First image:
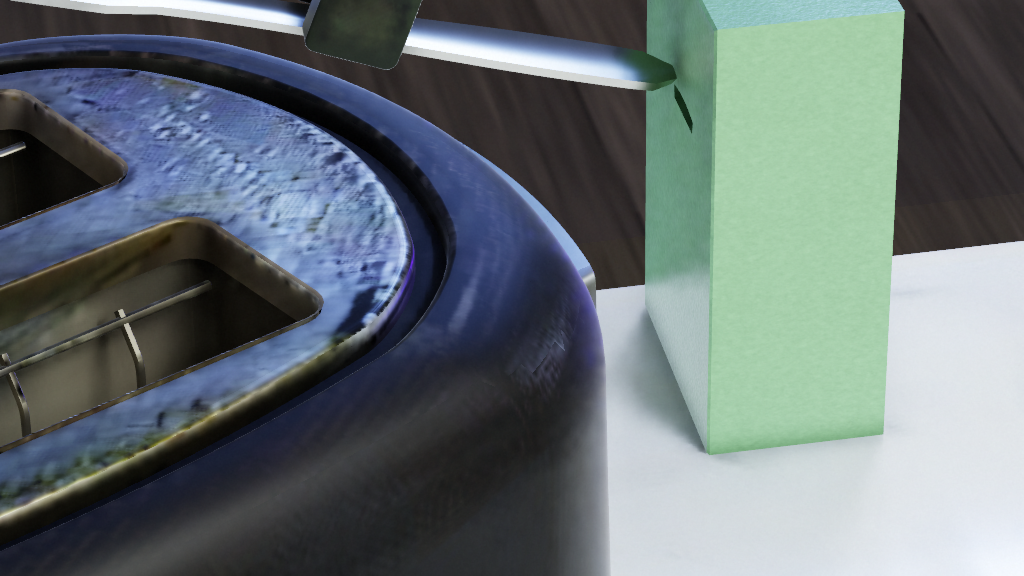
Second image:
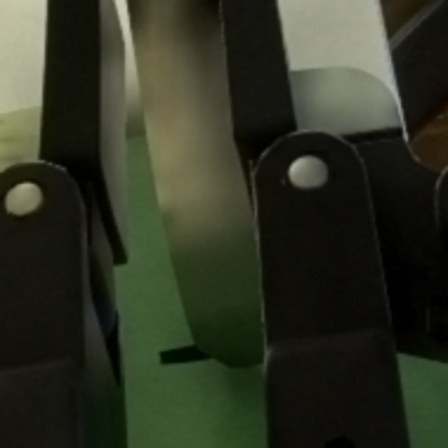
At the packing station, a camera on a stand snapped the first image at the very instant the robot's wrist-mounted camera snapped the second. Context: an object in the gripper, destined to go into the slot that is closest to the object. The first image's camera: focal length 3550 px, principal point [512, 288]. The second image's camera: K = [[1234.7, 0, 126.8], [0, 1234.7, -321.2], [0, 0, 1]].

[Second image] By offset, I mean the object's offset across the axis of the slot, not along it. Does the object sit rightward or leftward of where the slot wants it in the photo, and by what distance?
Rightward, 6 mm
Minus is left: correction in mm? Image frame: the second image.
-6 mm
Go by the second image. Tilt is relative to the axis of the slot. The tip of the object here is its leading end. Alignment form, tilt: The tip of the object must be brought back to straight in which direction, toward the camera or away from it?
The tip must be brought back 15° toward the camera.
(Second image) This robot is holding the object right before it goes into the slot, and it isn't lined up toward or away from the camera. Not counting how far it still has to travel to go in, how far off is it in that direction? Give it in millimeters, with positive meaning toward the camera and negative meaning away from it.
+6 mm
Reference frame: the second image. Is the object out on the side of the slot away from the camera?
No
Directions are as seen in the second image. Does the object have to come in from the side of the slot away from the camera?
No
